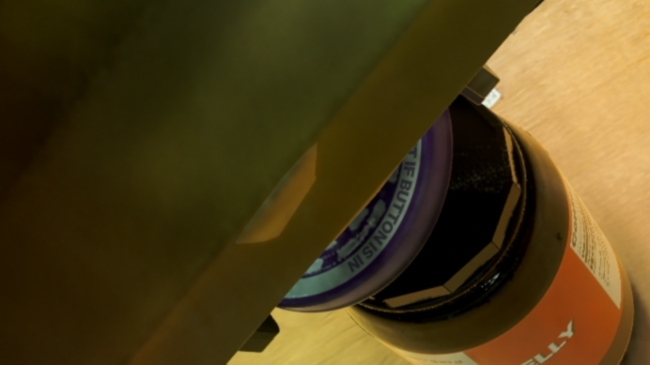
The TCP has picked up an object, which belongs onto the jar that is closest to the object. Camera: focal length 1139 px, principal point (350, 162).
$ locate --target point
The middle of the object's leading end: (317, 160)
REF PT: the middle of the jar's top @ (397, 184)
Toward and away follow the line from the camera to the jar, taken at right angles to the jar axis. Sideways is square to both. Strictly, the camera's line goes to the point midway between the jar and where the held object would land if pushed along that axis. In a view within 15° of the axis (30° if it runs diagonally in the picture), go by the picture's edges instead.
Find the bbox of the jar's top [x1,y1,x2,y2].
[291, 77, 512, 299]

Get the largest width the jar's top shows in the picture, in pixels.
237

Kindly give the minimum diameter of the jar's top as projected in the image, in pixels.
202

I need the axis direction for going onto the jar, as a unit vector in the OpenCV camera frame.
[0.40, 0.37, 0.84]

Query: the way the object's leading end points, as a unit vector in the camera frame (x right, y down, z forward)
[0.52, 0.16, 0.84]

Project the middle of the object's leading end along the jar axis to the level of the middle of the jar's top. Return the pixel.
(385, 221)

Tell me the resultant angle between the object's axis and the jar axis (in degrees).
14
